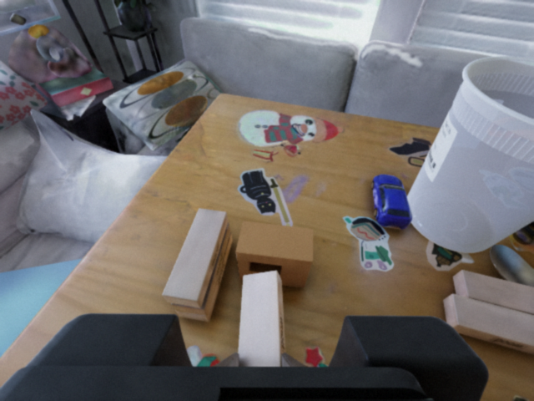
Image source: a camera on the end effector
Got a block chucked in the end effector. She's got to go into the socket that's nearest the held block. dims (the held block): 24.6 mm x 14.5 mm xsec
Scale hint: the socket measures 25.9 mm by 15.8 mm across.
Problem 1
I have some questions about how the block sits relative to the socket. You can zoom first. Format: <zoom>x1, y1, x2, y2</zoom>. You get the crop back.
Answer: <zoom>150, 221, 330, 401</zoom>
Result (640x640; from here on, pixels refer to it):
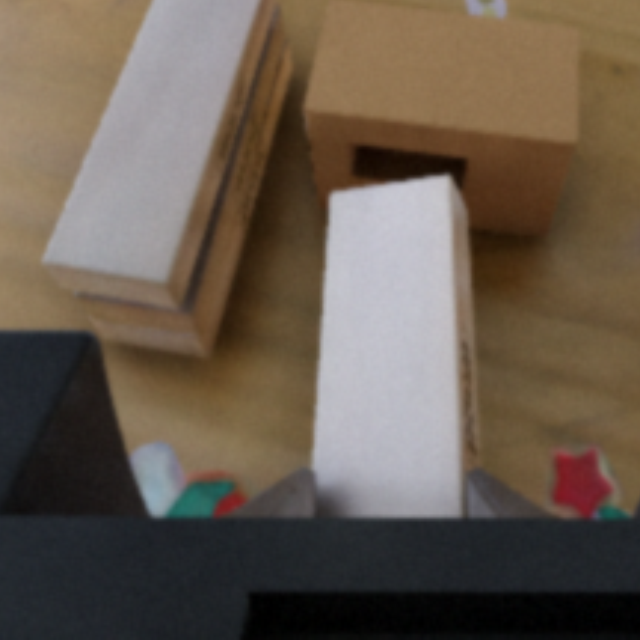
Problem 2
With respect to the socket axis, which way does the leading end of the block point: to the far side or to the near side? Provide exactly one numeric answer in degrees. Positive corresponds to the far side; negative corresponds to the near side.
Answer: 6
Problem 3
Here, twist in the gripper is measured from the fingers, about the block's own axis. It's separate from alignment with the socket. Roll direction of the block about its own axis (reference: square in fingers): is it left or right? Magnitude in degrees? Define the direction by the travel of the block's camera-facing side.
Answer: left, 17°
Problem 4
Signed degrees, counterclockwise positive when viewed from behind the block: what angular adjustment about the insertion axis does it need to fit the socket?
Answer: -17
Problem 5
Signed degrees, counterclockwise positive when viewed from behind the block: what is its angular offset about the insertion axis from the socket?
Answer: +17
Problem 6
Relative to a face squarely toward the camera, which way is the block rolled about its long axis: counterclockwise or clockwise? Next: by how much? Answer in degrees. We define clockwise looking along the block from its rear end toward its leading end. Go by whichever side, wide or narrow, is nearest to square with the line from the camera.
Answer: counterclockwise, 16°
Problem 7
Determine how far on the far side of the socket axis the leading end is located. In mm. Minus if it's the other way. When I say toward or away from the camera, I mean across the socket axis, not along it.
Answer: -14.1
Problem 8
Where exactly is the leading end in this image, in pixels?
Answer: (399, 200)
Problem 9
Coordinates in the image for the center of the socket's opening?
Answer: (407, 167)
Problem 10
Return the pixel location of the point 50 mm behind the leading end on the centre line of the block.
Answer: (398, 485)
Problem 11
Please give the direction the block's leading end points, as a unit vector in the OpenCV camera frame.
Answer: [-0.01, -0.69, 0.72]
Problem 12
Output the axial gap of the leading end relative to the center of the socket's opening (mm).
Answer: 13.9 mm
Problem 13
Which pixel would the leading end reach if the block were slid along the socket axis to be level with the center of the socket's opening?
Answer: (408, 137)
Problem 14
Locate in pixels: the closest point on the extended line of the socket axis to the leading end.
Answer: (398, 228)
